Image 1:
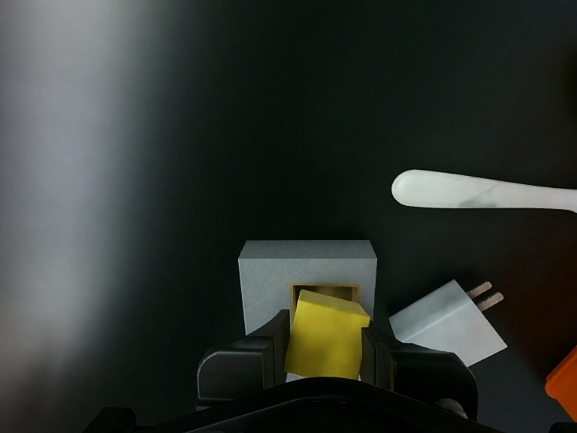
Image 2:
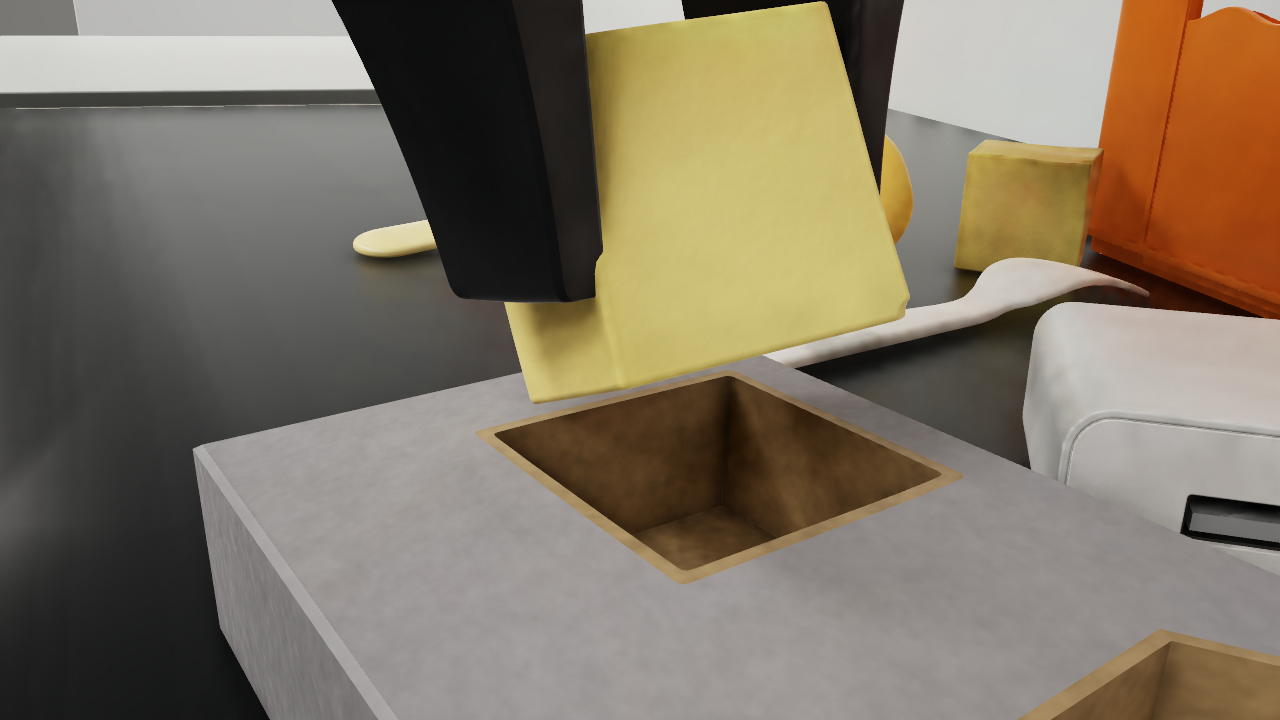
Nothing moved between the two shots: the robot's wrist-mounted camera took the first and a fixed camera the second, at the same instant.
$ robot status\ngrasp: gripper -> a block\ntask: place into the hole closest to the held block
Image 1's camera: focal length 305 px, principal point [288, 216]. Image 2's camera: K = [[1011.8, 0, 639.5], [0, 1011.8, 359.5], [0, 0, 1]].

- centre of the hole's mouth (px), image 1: [324, 313]
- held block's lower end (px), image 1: [324, 325]
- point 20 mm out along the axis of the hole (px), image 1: [326, 336]
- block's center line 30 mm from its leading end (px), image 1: [326, 343]
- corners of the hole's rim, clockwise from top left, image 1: [292, 285], [358, 285], [355, 339], [294, 338]
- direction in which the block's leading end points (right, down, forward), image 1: [0.08, 0.08, 0.99]
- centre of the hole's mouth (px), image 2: [710, 453]
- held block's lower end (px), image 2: [707, 364]
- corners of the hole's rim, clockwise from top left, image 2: [491, 433], [726, 372], [945, 474], [685, 576]
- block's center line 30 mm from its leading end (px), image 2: [645, 113]
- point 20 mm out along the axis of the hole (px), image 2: [717, 293]
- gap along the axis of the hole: 12 mm
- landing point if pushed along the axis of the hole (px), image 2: [703, 454]
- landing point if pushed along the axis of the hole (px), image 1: [323, 312]
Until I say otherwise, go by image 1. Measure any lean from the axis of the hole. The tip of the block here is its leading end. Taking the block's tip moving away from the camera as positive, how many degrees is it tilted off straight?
25°
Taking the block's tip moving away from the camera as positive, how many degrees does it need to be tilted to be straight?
-25°
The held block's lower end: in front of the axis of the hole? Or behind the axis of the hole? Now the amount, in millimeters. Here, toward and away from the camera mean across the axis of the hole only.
0 mm
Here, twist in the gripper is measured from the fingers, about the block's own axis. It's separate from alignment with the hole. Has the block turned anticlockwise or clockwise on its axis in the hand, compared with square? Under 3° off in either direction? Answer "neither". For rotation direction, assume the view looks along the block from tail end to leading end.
clockwise
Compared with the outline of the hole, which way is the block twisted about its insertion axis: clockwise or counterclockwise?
It's twisted clockwise.
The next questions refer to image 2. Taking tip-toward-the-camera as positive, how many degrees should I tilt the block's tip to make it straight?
-19 degrees
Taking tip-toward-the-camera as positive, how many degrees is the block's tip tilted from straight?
19 degrees
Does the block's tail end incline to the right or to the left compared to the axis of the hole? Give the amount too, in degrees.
left, 16°
